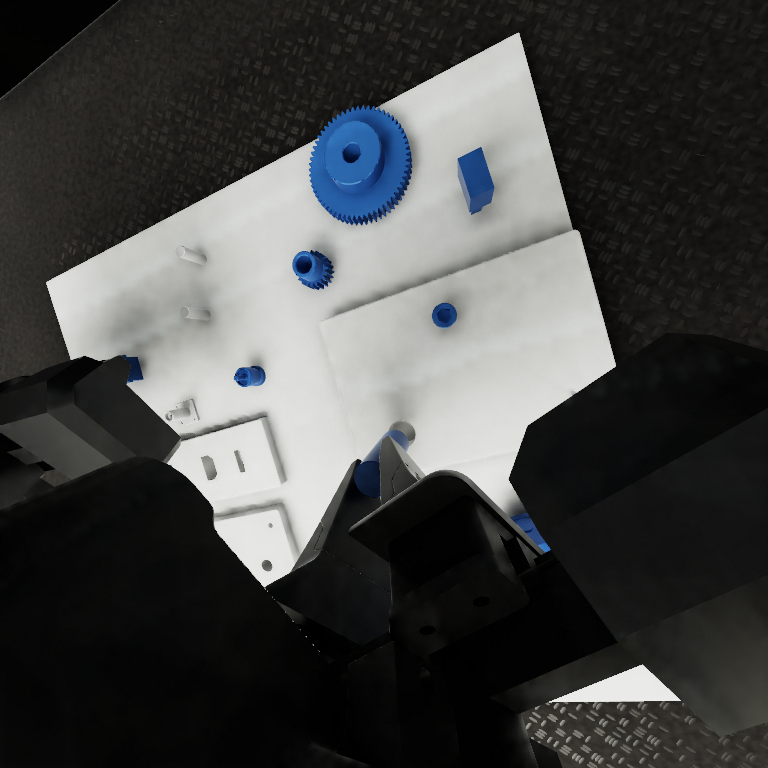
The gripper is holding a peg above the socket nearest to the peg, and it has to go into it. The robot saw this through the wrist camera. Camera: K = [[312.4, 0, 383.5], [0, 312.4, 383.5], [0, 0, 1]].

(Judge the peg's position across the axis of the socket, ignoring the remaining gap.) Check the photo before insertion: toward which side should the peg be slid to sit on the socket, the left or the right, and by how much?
The right, 1.3 mm
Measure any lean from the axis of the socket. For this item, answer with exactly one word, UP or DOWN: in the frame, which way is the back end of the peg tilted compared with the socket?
DOWN
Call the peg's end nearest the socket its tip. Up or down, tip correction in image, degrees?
Down 2°
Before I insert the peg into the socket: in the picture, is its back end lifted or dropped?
Dropped
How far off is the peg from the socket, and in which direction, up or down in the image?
1.9 mm down
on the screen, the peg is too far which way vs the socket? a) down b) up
a
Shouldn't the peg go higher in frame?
Yes
